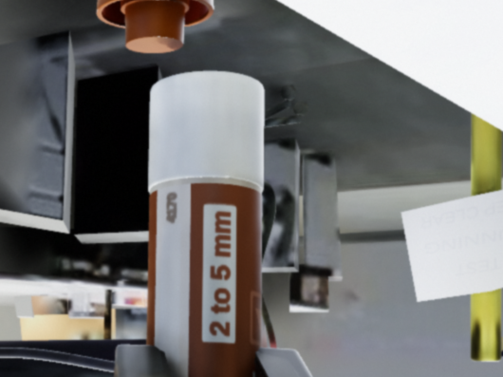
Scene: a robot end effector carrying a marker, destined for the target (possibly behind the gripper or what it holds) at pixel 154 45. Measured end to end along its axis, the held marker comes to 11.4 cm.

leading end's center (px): (206, 89)
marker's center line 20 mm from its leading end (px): (205, 213)
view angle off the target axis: 74 deg
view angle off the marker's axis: 71 deg
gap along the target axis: 7.4 mm
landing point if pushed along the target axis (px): (206, 43)
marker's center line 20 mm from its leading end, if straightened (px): (205, 215)

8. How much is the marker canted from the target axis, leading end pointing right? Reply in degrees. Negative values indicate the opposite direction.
0

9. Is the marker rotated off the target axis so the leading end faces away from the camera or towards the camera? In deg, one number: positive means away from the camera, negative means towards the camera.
6
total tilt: 6 deg
